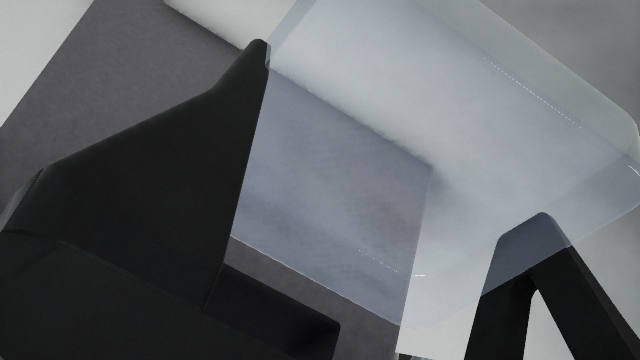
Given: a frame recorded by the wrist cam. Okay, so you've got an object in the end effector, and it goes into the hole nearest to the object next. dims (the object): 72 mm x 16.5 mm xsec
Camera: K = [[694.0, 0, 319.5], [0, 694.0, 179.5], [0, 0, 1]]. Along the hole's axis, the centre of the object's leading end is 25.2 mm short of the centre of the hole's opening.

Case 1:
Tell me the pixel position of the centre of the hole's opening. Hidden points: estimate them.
(210, 295)

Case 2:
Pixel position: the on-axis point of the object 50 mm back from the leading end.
(440, 128)

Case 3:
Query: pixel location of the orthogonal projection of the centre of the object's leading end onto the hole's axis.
(251, 261)

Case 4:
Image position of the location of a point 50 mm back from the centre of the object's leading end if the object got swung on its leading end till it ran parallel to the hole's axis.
(427, 150)

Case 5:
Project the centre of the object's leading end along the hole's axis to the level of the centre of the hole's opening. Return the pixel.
(259, 280)

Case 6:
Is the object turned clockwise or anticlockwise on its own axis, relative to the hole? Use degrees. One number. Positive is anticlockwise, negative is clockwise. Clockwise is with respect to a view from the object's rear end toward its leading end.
1

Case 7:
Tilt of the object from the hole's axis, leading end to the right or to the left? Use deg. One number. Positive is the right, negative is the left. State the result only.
-5

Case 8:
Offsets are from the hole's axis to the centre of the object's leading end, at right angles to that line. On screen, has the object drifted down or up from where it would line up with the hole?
Up

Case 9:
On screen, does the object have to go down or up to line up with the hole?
Down

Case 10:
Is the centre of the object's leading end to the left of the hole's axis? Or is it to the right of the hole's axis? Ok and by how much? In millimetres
right, 13.2 mm

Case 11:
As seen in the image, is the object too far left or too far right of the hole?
Too far right

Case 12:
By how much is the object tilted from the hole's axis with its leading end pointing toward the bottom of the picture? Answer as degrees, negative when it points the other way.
8

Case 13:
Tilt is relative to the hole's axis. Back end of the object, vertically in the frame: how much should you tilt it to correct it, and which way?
8°, down

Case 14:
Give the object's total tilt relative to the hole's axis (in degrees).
9°
